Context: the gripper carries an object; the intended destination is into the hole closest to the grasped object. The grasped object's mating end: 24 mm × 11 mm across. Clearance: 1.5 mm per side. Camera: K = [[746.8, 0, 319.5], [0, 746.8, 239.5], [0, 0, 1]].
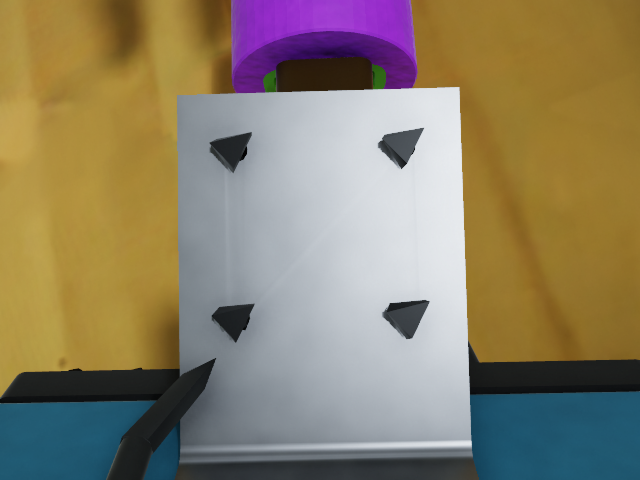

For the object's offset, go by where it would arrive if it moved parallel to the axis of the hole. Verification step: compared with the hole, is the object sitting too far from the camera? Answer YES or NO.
NO
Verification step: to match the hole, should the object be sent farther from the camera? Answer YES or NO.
YES
